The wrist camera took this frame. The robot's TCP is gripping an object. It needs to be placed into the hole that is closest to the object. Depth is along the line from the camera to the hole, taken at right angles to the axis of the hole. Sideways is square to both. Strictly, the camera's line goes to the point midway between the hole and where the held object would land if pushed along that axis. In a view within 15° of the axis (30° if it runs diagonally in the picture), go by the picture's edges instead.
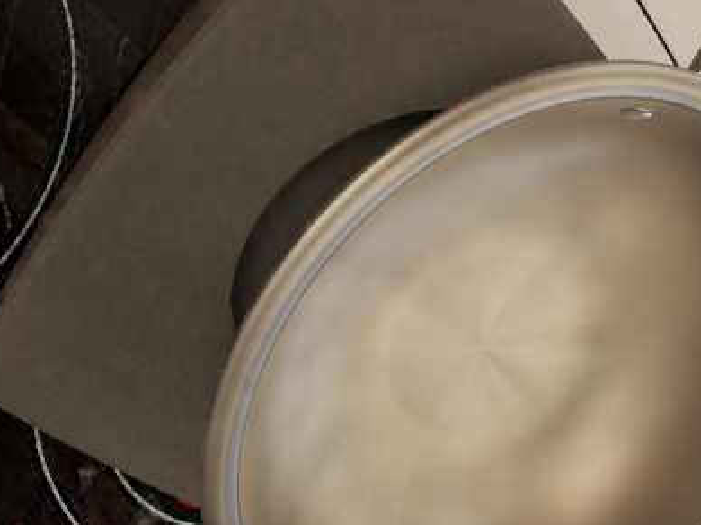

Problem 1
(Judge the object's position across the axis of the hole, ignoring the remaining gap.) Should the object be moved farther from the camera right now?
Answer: Yes

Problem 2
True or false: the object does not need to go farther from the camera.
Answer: False

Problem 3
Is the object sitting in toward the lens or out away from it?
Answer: in

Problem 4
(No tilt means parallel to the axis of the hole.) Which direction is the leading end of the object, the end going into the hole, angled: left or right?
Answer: left

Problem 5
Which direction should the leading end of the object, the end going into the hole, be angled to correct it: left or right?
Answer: right

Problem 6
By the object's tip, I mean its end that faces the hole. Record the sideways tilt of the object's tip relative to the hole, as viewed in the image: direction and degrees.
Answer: Left, 10.9°

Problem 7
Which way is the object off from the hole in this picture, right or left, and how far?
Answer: Right, 3.4 mm

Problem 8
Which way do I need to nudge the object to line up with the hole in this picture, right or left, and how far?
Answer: Left, 3.4 mm

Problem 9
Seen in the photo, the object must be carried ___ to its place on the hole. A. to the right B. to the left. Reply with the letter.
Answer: B

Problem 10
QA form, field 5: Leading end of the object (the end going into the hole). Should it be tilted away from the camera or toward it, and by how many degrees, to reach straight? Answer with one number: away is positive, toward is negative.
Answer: -3.1°

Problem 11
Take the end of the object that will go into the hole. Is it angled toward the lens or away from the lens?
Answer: Away from the lens
